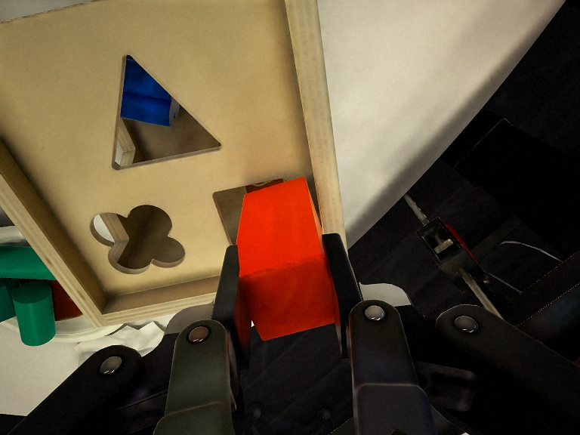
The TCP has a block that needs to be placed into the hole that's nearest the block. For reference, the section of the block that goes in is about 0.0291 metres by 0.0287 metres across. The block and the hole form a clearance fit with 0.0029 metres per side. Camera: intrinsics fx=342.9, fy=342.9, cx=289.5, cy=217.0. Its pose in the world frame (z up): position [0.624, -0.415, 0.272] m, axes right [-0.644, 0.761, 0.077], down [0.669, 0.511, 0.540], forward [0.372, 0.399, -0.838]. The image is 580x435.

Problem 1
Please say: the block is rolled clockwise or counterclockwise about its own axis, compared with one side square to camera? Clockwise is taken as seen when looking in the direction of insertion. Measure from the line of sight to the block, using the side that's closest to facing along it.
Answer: Counterclockwise
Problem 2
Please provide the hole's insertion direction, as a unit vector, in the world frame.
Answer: [0.00, 0.00, -1.00]
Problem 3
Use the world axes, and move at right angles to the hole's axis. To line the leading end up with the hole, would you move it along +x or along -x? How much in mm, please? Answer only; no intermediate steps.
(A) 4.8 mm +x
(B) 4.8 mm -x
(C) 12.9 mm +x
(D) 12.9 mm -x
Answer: C
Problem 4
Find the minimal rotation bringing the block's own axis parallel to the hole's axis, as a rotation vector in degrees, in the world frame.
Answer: [-3, 2, 0]
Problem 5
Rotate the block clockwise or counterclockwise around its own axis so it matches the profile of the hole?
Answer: Clockwise
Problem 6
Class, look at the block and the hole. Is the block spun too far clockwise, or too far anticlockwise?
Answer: anticlockwise
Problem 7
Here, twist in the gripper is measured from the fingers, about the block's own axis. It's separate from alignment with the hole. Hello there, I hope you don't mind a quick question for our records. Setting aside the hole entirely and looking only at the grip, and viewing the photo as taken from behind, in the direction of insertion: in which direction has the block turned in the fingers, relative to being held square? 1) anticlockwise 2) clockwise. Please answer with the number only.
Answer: 1
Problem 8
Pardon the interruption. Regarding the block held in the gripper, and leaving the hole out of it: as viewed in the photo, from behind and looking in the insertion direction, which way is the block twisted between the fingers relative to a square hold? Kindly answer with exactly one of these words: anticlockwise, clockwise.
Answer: anticlockwise
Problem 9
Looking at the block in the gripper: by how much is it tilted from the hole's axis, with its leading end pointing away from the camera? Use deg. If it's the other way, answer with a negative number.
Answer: 4
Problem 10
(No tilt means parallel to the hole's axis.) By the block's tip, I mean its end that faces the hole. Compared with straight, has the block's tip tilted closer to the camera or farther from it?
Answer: Farther from the camera.
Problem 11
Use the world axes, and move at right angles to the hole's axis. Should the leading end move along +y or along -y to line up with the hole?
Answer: -y
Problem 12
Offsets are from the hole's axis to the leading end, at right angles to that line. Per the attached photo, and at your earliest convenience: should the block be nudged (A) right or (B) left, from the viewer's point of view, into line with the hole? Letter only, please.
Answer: B
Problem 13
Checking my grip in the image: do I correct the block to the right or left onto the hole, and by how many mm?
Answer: Left, 12.9 mm
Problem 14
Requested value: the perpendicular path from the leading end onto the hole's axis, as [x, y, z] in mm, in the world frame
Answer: [12.9, -5.9, 0.0]
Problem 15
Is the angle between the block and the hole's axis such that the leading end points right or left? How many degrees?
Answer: Right, 1 degree
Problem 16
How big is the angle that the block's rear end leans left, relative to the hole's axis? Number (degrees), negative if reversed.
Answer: 1
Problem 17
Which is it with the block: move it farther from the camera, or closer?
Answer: Move it farther from the camera, 5.9 mm.
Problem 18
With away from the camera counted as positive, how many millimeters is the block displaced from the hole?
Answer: -5.9 mm
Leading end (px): [283, 211]
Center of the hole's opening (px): [256, 216]
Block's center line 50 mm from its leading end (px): [289, 280]
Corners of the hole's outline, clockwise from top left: [211, 192], [284, 177], [297, 237], [232, 250]
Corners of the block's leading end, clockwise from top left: [243, 193], [304, 174], [321, 227], [265, 244]
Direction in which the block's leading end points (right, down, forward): [-0.05, -0.49, 0.87]
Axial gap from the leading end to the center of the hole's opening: 6.1 mm
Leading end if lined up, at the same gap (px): [256, 223]
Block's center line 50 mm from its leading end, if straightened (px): [292, 287]
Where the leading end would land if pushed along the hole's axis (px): [283, 204]
